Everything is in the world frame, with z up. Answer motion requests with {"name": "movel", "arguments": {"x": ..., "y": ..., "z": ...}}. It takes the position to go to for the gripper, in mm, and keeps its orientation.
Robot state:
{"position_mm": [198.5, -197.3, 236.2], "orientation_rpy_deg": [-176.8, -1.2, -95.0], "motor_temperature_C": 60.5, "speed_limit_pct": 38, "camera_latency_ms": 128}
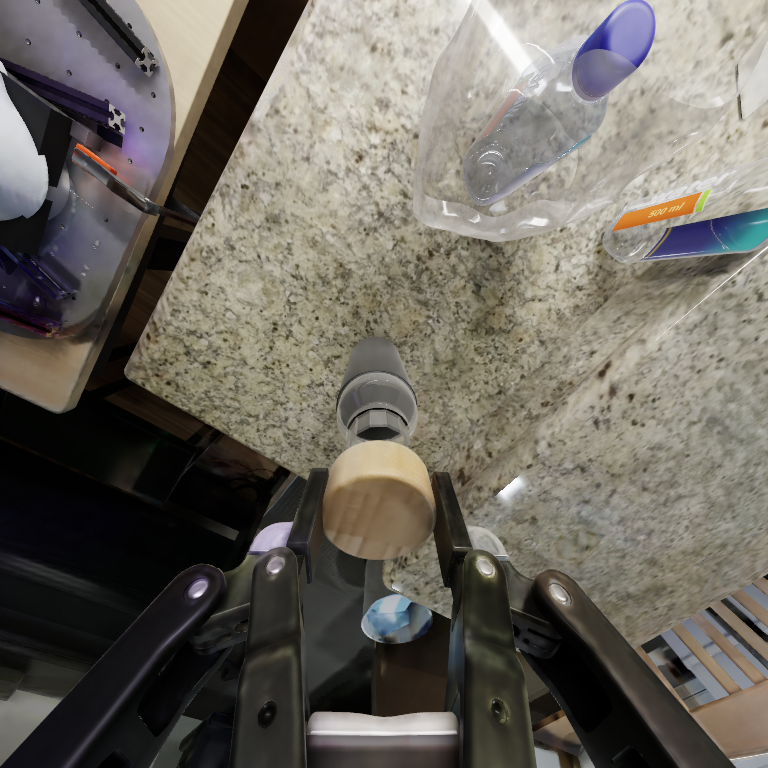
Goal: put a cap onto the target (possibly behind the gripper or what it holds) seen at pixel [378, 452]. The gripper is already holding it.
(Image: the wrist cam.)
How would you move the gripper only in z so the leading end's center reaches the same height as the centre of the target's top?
{"name": "movel", "arguments": {"x": 198.5, "y": -197.3, "z": 197.7}}
